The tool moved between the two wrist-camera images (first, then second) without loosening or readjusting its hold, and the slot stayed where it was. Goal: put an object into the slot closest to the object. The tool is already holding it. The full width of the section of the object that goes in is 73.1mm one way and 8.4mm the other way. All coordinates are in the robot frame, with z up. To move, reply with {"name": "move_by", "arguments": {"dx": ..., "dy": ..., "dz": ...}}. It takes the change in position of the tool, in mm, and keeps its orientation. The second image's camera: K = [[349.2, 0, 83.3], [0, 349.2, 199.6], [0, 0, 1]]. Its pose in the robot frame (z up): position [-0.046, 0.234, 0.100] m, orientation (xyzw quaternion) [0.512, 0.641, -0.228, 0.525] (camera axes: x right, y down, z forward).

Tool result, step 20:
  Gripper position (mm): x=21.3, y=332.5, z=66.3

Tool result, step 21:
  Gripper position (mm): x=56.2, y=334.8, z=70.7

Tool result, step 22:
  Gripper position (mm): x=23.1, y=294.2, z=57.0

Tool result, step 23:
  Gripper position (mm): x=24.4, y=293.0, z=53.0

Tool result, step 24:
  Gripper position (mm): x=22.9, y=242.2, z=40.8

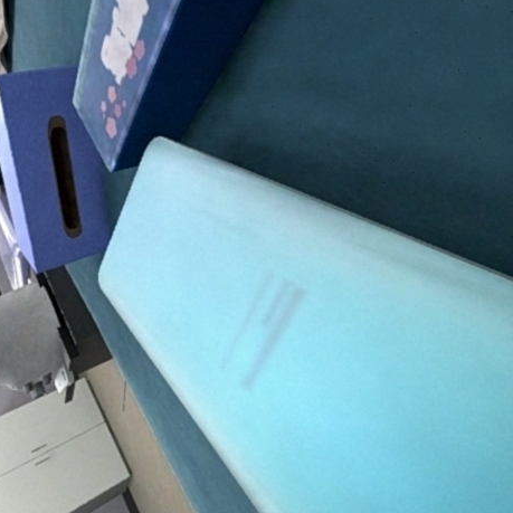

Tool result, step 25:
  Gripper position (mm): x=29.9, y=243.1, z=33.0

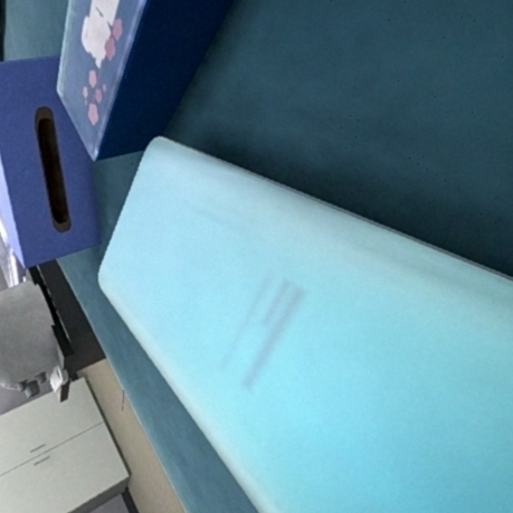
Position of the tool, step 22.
x=23.1, y=294.2, z=57.0
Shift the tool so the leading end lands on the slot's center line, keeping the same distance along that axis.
{"name": "move_by", "arguments": {"dx": 1.0, "dy": 0.1, "dz": -1.2}}
